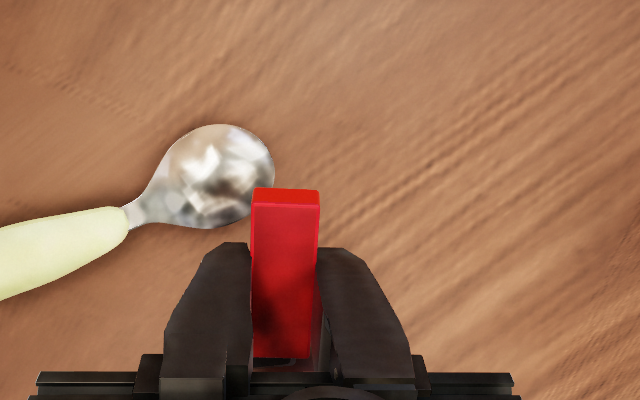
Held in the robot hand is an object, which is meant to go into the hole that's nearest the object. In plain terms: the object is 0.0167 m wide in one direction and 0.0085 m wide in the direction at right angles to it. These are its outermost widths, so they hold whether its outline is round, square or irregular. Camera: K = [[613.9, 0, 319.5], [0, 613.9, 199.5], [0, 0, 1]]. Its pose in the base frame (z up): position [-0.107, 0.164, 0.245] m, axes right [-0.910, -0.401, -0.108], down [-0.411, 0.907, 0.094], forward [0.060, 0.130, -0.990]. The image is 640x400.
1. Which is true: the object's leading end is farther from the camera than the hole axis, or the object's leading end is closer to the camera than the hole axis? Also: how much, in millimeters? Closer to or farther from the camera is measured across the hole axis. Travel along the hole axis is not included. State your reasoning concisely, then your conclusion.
Leading end at [279, 348], hole at [259, 355]
Gap along the axis ≈ 2.6 mm
Pushed straight in, it lands at [281, 356]
Its miss has a component of 7.1 px closer to the camera
Scale that way ≈ 2.07 px/mm
Offset = 7.1 / 2.07 = 3.4 mm
So: 3.4 mm closer

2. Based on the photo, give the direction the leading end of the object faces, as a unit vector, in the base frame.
[-0.27, 0.88, -0.39]

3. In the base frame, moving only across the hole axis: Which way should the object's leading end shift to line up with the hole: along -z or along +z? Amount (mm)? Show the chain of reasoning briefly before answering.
Move right ≈ -6.0 mm, along [-0.77, -0.59, -0.26]
Move farther from the camera ≈ 3.4 mm, along [0.39, -0.10, -0.92]
z: -6.0 × -0.26 + 3.4 × -0.92 = -1.6 mm
So: 1.6 mm -z

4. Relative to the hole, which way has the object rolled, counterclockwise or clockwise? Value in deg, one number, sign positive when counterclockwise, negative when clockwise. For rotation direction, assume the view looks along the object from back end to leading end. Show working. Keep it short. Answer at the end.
Across its leading end, its midline runs from [249, 347] to [309, 349]
Matched to the hole, that would run from [249, 346] to [309, 351]
So it's rolled about 4° counterclockwise
So: 4

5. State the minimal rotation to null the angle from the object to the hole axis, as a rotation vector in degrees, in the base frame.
[3, 7, 14]

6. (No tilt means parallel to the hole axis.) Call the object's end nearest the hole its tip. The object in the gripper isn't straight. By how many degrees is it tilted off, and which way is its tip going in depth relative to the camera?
10°, tip away from the camera

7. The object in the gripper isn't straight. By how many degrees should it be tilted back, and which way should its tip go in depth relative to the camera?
10°, tip toward the camera

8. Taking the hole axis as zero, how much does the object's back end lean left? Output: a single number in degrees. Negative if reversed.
-12

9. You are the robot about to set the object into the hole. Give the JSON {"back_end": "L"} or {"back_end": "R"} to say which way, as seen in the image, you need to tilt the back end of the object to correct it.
{"back_end": "L"}
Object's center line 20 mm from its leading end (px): [282, 291]
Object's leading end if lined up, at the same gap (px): [257, 347]
